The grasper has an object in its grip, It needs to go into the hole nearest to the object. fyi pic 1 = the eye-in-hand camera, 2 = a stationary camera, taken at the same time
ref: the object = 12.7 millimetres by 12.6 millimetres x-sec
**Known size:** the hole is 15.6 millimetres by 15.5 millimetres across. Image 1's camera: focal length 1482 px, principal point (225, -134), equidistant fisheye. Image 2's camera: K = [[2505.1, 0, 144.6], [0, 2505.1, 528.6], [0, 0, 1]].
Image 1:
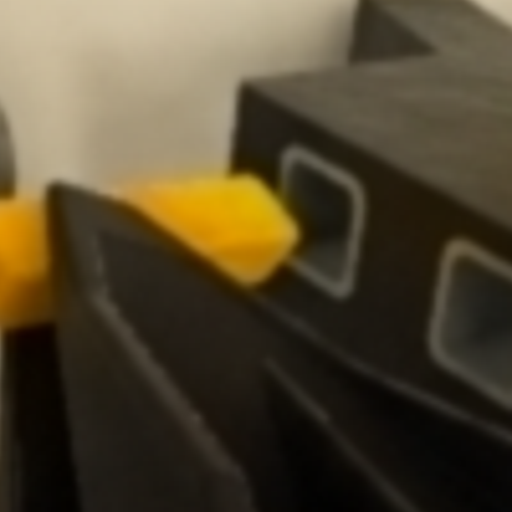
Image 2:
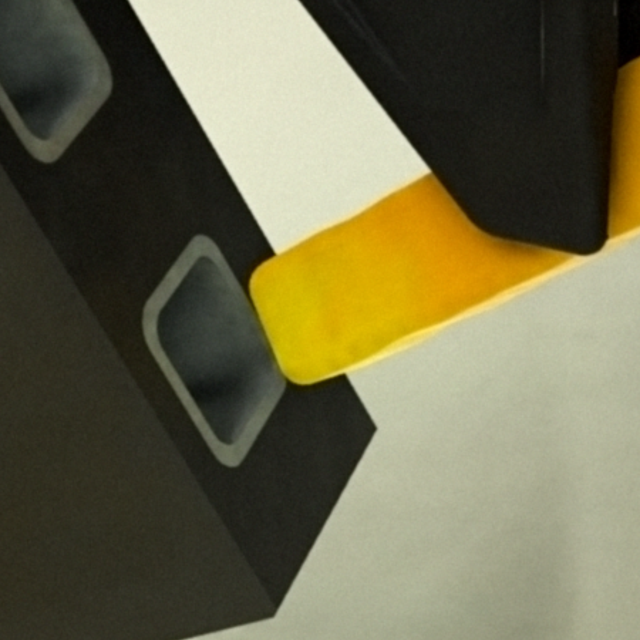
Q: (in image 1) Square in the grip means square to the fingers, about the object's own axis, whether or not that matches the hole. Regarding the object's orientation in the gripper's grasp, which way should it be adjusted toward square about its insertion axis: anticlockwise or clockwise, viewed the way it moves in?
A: Anticlockwise
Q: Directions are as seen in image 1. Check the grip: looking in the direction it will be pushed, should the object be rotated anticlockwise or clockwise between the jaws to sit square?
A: It should be rotated anticlockwise between the jaws.
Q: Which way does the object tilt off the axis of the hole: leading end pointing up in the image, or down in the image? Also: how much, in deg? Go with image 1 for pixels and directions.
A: Down, 1°
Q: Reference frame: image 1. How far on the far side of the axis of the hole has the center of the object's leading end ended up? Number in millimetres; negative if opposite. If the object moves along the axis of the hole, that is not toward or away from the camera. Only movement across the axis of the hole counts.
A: -0.4
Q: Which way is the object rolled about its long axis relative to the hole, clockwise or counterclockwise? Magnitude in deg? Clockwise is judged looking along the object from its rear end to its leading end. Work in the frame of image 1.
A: Clockwise, 25°
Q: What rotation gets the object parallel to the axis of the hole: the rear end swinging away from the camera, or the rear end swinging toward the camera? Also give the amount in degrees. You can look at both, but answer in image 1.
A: Away, 13°
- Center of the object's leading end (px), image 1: (267, 228)
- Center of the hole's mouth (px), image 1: (316, 220)
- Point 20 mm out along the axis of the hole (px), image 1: (205, 243)
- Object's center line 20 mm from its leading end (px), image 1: (170, 243)
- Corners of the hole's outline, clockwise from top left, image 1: (291, 154), (358, 192), (343, 289), (278, 247)
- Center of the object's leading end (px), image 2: (291, 326)
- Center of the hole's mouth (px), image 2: (216, 350)
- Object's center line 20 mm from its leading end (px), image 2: (437, 251)
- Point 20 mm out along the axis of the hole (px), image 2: (385, 294)
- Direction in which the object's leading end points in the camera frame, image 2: [-0.62, 0.28, 0.73]
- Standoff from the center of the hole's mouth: 9.4 mm
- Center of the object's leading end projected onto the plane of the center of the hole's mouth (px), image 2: (214, 352)
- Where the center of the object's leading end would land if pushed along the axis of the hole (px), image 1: (317, 217)
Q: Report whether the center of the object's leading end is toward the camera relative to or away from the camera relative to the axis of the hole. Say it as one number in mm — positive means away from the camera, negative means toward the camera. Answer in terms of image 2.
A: -0.5
